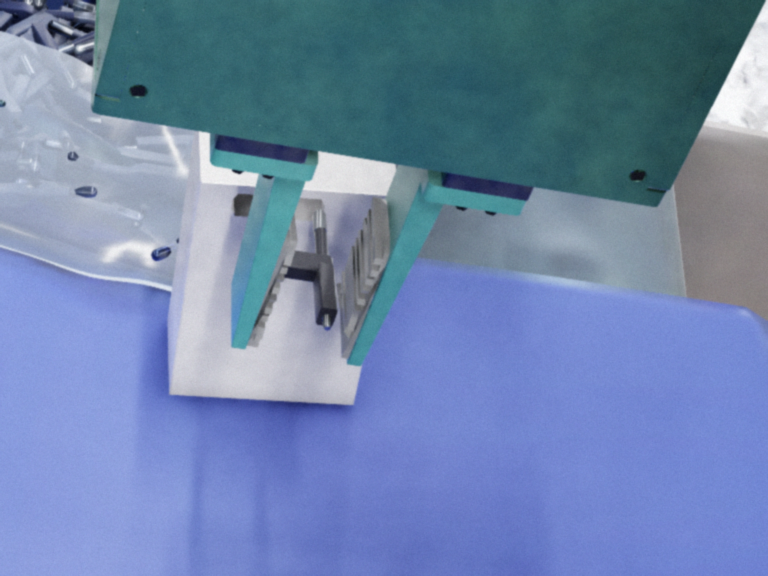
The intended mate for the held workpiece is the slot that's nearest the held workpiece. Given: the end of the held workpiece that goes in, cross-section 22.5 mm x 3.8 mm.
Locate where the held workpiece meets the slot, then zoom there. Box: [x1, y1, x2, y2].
[170, 120, 420, 370]
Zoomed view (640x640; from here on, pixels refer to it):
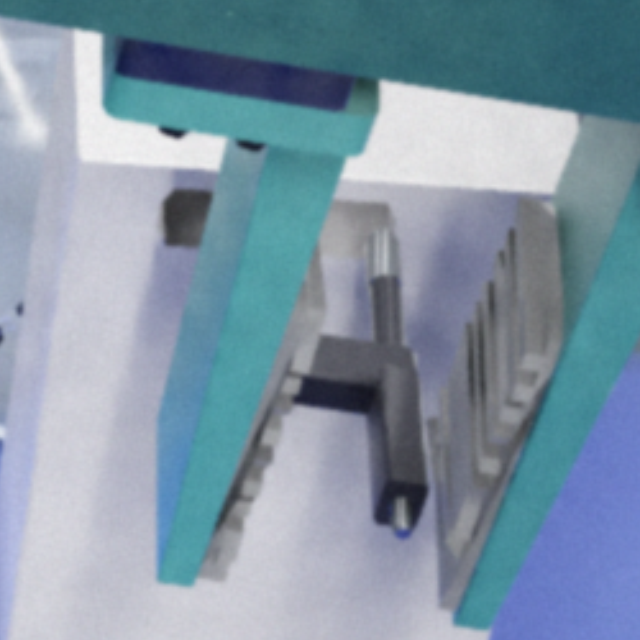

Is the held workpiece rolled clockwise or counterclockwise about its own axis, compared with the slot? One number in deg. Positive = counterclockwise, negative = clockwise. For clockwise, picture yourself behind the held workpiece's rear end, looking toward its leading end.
-6

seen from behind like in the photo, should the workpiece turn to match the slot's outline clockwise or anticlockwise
anticlockwise

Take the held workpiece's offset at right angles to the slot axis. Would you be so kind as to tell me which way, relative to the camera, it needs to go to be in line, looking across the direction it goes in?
Away from the camera

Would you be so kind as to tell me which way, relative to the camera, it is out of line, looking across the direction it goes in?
Toward the camera

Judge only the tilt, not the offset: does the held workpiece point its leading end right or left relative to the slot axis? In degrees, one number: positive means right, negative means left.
0

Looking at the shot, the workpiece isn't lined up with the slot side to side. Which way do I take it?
Left

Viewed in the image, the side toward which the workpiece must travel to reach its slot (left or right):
Left

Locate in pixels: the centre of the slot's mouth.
(276, 224)

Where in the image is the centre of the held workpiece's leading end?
(302, 222)

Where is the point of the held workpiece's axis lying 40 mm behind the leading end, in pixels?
(317, 463)

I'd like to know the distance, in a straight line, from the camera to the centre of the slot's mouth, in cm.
78.3 cm

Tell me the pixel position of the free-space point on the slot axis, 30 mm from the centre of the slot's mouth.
(288, 401)

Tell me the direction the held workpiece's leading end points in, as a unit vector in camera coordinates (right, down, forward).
[-0.07, -0.69, 0.72]

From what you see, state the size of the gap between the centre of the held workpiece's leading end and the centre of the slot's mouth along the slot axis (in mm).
3 mm

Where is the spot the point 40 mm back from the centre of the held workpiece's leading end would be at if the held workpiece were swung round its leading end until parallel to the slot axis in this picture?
(320, 461)

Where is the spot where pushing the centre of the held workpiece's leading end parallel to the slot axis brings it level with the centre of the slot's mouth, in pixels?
(301, 206)
